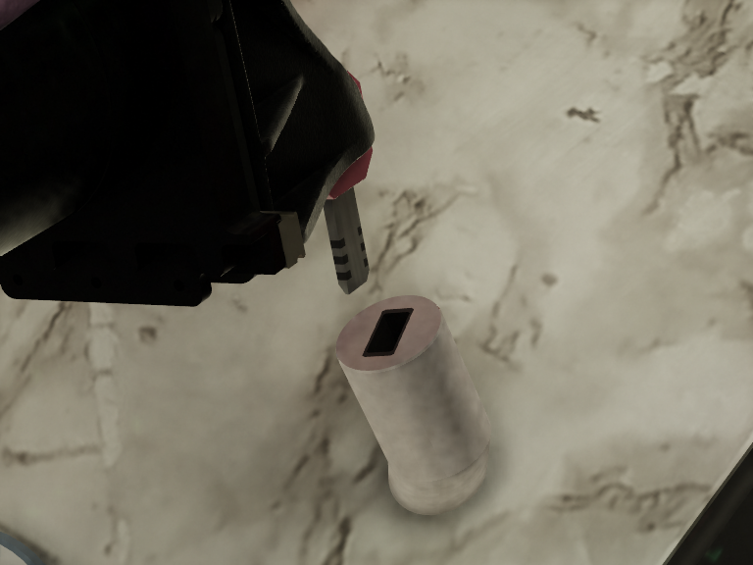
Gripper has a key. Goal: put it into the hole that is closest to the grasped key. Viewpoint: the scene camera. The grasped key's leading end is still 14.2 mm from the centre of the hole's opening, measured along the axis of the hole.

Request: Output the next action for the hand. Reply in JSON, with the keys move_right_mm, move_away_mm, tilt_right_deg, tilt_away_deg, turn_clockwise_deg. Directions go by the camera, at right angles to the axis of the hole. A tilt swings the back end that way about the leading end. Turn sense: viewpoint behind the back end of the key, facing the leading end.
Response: {"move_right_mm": 2.5, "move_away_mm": -1.7, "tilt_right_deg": -13, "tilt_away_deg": -13, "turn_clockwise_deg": -8}
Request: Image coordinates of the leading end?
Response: (356, 288)
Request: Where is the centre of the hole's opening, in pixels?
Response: (388, 332)
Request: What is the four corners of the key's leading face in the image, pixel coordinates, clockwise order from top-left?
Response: (342, 295), (362, 280), (369, 281), (350, 296)
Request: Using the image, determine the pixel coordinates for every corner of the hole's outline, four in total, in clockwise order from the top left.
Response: (383, 313), (410, 311), (392, 351), (365, 352)
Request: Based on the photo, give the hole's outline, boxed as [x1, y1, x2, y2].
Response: [365, 311, 410, 352]
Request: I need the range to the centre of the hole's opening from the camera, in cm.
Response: 45.5 cm
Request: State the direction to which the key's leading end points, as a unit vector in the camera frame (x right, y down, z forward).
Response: [0.18, 0.92, 0.35]
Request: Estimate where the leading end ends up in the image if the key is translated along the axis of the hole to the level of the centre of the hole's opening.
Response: (377, 332)
